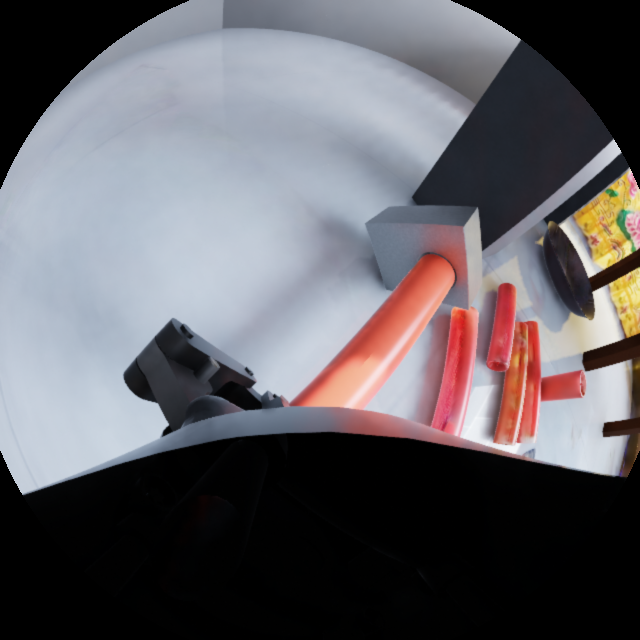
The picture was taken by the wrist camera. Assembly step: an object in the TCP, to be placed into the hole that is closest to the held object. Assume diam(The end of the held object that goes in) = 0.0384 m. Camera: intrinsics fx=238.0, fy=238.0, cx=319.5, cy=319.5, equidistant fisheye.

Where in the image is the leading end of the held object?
(436,271)
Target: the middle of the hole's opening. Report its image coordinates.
(435,272)
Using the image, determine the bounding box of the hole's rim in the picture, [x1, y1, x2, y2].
[416, 252, 456, 291]
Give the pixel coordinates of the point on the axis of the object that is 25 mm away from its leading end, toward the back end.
(425,286)
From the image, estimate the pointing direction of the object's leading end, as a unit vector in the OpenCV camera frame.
[0.68, -0.65, 0.33]
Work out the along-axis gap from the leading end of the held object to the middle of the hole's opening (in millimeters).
0.5 mm
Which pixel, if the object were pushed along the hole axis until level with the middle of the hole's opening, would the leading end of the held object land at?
(436,271)
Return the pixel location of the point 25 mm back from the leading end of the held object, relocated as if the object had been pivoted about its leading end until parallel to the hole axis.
(425,286)
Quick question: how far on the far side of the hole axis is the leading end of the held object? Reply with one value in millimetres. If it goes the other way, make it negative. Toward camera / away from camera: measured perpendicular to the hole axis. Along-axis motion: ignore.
-2.0
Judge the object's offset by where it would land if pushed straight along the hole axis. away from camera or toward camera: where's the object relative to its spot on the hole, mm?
toward camera, 2.0 mm
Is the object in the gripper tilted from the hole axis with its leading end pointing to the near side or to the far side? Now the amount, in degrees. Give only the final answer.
Near side, 1°
